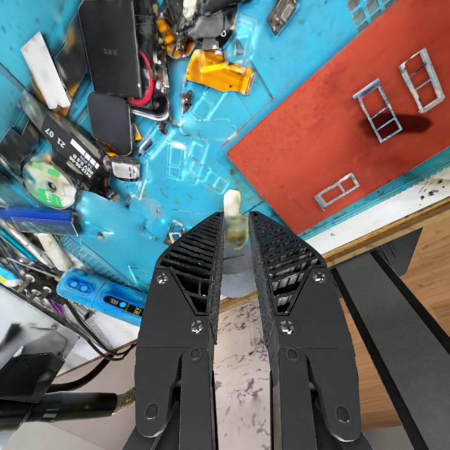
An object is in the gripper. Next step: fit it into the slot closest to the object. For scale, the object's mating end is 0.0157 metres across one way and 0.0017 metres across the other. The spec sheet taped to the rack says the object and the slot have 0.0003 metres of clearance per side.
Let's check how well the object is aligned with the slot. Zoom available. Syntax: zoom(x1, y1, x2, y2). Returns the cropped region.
zoom(180, 160, 310, 290)
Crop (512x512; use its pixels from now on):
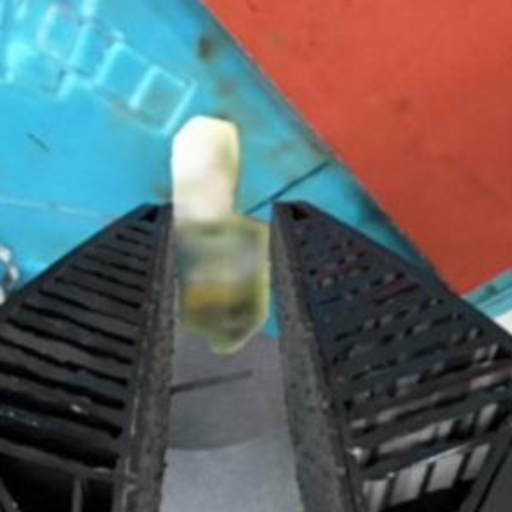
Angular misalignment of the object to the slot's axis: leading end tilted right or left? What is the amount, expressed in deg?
1 degree right
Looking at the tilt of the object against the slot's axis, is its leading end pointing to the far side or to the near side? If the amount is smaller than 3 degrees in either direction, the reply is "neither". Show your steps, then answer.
If it were straight, the object would be seen about 54° from end-on
It's seen about 48° from end-on
Its rear end leans 54 - 48 = 6° to the near side, so its leading end points to the far side
Answer: Far side
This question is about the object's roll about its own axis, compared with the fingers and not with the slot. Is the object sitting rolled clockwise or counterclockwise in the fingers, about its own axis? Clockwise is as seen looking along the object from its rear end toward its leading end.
Counterclockwise
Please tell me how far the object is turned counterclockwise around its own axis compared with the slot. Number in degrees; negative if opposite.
-8
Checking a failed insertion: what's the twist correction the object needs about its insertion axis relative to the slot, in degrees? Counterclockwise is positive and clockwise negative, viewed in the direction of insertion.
8°
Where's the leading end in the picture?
[228, 352]
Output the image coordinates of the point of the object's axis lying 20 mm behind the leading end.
[213, 259]
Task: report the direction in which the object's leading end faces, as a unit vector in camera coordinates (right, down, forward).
[0.15, 0.80, 0.58]
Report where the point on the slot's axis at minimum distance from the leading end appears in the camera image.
[203, 355]
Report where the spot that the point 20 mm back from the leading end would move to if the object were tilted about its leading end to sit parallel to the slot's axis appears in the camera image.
[213, 252]
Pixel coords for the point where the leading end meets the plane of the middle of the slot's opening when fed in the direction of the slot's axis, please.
[232, 379]
